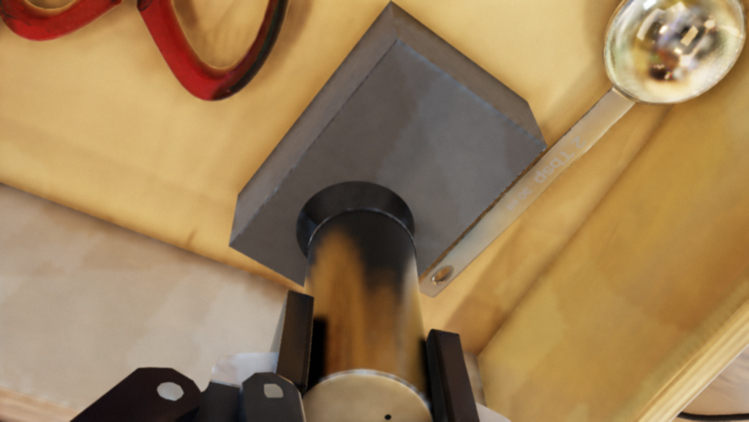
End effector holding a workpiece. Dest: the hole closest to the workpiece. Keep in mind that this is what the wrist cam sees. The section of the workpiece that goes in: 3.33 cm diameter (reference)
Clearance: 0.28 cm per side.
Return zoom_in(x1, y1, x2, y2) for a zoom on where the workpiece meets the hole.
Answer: zoom_in(150, 22, 550, 422)
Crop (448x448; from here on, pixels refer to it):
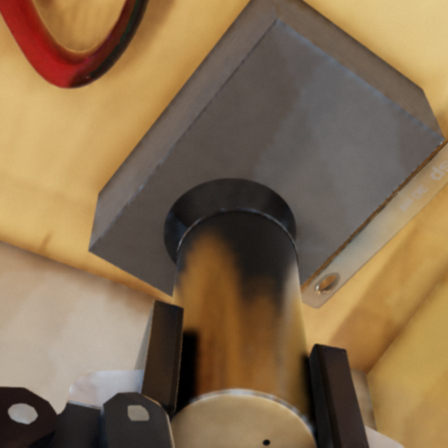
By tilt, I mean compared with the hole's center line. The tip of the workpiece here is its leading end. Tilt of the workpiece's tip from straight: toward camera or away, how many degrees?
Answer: Away, 8.0°
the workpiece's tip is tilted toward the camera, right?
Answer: no
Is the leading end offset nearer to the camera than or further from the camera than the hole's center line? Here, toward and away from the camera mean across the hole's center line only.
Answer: Nearer
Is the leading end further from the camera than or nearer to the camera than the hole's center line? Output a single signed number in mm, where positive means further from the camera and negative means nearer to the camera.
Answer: -3.0
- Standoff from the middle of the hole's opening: 17.1 mm
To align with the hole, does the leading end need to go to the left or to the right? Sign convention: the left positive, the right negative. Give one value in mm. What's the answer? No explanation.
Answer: 1.6
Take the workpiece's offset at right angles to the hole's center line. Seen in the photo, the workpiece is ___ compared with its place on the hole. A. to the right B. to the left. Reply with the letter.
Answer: A
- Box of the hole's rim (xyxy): [163, 178, 296, 286]
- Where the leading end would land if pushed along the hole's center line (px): (235, 225)
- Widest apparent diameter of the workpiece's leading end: 121 px
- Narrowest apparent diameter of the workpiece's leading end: 106 px
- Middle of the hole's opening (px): (230, 234)
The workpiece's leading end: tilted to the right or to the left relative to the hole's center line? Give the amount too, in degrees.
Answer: Right, 1.0°
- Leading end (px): (237, 261)
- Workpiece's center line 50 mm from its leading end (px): (238, 369)
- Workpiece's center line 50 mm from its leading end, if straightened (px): (243, 393)
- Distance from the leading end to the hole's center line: 3.4 mm
